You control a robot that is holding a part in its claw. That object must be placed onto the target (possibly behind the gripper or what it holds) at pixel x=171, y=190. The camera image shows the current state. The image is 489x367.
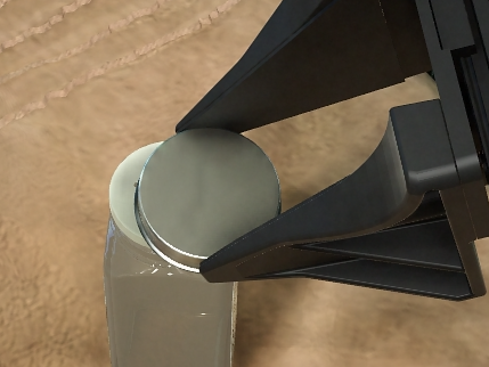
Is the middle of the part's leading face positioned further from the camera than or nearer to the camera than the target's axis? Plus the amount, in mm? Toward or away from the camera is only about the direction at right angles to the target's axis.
nearer, 11.6 mm

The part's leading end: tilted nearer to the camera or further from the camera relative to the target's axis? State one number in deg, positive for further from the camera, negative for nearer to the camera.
13.2

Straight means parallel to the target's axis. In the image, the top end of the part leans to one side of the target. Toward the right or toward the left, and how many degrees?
Toward the right, 3.0°

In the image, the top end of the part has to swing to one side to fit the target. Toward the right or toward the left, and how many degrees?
Toward the left, 3.0°
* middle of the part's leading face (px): (207, 204)
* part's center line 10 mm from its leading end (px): (209, 192)
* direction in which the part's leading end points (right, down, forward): [-0.09, 0.45, 0.89]
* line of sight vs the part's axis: 21.5 deg
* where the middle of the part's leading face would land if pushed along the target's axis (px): (207, 221)
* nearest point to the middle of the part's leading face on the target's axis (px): (171, 173)
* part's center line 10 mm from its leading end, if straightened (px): (207, 185)
